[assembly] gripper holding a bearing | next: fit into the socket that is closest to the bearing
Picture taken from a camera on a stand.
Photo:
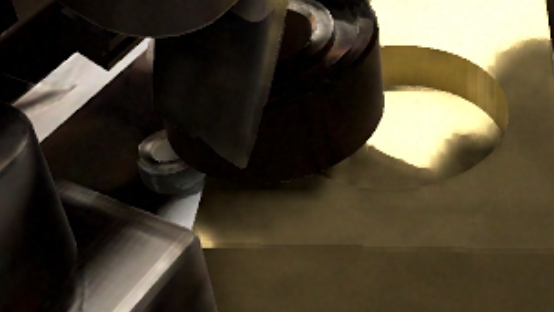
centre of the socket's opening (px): x=392, y=111
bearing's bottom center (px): x=274, y=111
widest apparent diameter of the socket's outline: 229 px
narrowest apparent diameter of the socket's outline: 144 px
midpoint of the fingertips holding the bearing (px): x=260, y=71
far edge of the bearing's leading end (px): x=273, y=49
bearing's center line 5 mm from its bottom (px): x=271, y=94
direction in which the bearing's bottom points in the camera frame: [0.13, 0.77, 0.62]
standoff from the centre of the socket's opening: 10.1 mm
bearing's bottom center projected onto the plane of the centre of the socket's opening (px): x=279, y=145
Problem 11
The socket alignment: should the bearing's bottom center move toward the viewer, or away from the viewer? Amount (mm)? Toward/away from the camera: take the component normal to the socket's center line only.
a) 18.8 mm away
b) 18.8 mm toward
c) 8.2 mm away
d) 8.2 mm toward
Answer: c
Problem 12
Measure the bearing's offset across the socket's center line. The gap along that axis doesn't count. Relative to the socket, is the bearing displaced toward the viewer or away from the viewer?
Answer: Toward the viewer
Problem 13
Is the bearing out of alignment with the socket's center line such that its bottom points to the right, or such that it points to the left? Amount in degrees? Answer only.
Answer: 1° right
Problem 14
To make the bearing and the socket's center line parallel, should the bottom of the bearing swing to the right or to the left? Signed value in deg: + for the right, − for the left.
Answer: -1
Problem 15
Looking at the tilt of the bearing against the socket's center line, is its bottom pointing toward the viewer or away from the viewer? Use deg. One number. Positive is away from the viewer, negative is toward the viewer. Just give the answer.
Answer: -1
